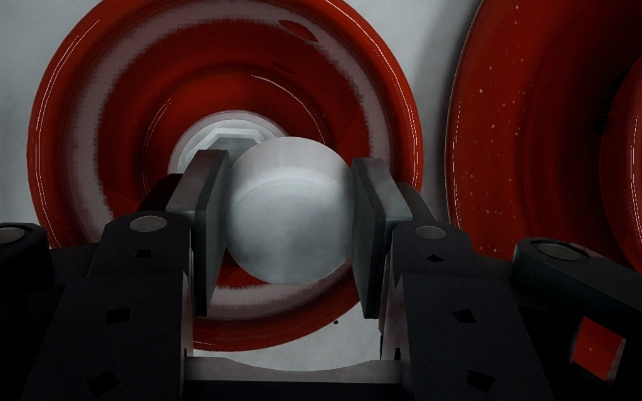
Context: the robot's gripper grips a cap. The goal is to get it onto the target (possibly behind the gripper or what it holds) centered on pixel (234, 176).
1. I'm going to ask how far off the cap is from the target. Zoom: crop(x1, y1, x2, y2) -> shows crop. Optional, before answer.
crop(90, 0, 440, 350)
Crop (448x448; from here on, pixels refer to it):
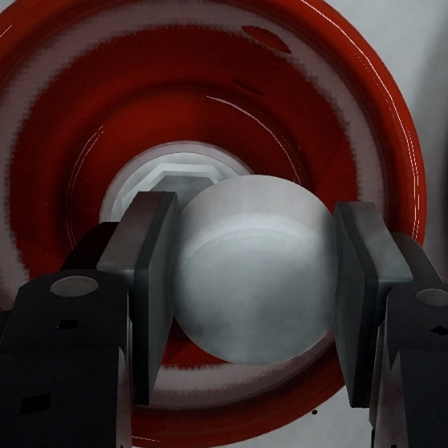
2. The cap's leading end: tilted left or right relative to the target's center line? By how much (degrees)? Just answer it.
right, 5 degrees
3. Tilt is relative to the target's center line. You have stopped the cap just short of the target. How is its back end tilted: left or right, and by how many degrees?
Left, 5°
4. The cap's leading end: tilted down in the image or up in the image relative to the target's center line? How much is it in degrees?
up, 26 degrees
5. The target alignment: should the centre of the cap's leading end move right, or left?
left
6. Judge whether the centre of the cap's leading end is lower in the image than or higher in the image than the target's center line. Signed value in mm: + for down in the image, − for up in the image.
5.6
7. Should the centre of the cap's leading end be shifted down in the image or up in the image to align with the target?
up
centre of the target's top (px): [184, 225]
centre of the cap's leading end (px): [256, 255]
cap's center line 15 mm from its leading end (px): [256, 297]
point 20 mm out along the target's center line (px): [182, 225]
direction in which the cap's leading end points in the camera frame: [-0.05, -0.47, 0.88]
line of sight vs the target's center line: 1 degree
